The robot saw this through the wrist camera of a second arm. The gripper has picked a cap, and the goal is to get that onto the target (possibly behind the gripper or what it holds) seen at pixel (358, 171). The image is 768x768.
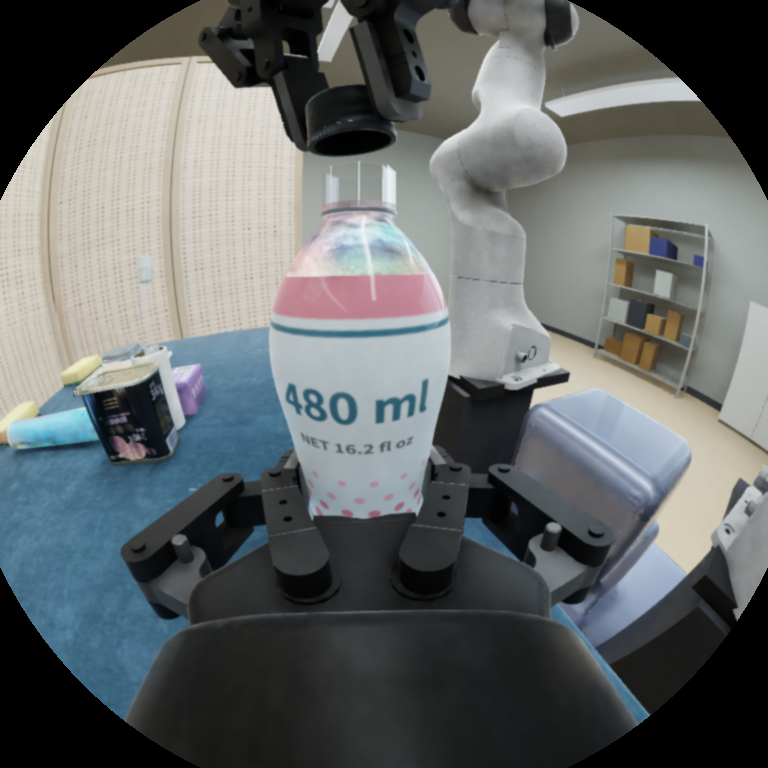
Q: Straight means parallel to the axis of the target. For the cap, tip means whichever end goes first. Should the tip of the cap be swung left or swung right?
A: It should be swung left.
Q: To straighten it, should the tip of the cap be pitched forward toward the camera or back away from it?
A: The tip should be pitched forward toward the camera.
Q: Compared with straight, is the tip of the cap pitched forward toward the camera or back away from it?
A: The tip is pitched back away from the camera.
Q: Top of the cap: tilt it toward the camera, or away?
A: Away
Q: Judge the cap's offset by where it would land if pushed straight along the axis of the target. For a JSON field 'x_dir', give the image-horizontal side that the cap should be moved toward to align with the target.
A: right
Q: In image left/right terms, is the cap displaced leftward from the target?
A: Yes
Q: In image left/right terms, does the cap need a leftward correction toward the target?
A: No
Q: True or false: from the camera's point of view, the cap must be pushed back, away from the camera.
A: True
